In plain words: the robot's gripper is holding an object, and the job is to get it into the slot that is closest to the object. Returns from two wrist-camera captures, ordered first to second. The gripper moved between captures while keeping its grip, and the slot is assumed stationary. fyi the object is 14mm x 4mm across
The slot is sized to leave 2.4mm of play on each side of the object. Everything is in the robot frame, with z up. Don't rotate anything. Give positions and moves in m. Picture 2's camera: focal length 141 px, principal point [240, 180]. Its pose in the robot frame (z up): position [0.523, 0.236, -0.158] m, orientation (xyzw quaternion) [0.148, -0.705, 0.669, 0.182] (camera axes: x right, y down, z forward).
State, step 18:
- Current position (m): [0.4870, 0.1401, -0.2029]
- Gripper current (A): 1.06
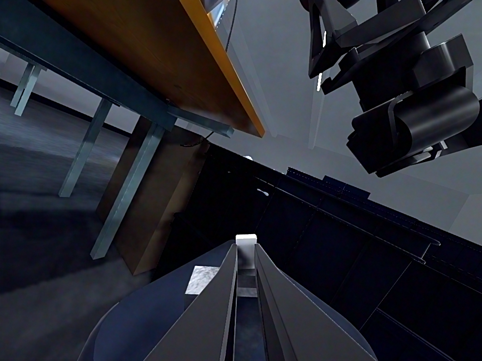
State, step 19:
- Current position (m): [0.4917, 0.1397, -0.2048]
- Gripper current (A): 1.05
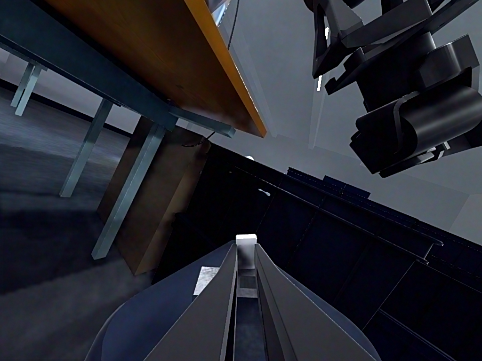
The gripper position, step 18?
[0.4870, 0.1401, -0.2029]
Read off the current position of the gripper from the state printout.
[0.4917, 0.1397, -0.2048]
